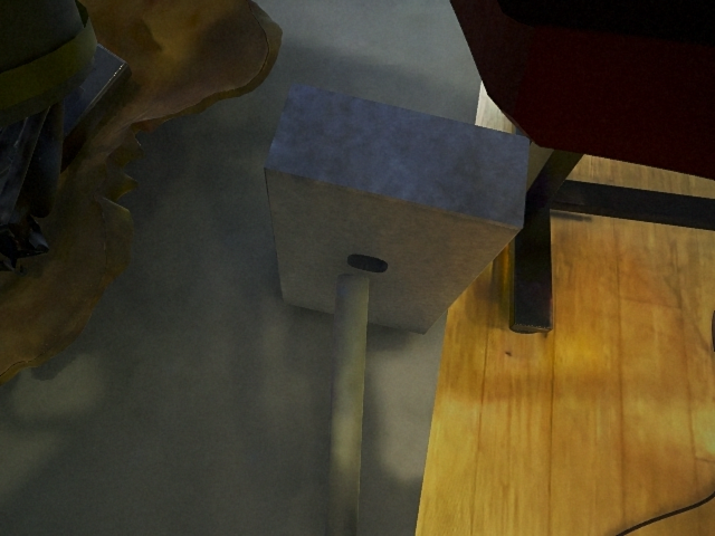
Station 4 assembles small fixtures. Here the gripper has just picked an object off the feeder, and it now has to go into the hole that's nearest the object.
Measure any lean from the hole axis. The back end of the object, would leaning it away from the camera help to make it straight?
No

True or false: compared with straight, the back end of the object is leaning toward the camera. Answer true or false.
false

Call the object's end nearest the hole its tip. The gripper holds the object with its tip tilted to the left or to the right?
The tip is tilted to the left.

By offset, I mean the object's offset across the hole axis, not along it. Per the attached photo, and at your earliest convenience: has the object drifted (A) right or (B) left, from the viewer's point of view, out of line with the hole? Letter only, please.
B
